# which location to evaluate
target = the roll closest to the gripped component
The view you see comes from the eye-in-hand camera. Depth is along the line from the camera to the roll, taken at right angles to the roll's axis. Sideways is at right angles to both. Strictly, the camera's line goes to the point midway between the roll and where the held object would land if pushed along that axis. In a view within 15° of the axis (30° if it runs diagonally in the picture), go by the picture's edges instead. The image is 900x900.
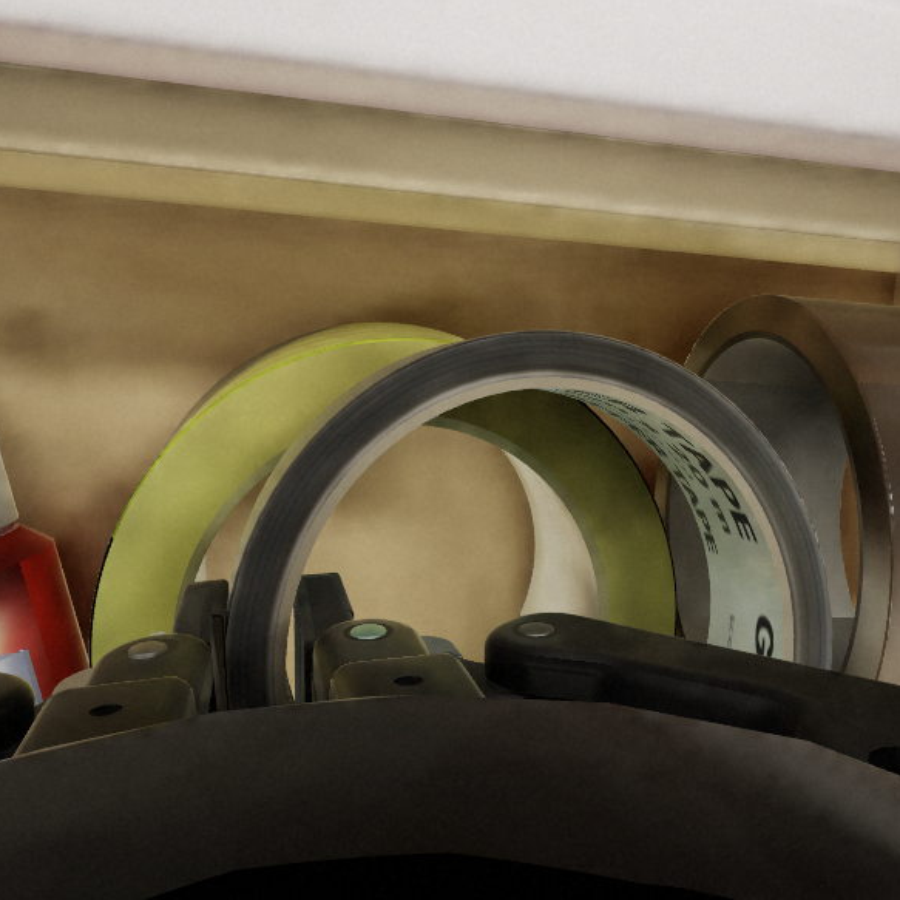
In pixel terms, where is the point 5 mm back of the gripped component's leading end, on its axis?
[515, 615]

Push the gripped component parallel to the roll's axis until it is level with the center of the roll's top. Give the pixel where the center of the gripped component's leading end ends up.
[489, 579]

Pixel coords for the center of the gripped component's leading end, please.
[507, 608]

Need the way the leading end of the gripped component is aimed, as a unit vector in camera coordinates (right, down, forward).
[-0.23, 0.08, 0.97]

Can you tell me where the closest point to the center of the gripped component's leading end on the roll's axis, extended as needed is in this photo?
[410, 667]

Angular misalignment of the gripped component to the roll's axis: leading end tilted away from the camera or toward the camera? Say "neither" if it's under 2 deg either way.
Away

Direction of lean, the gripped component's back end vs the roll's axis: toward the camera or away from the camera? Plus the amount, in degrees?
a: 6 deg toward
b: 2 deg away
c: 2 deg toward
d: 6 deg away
a

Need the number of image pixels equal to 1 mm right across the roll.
5.6

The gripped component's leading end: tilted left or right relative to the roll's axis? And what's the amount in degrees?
4 deg left

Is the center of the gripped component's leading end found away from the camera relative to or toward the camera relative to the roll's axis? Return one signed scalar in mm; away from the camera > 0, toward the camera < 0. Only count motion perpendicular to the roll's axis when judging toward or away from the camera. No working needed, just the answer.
-1

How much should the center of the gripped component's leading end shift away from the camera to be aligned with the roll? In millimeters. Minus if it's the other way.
+1

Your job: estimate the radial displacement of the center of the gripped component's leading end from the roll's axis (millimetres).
19
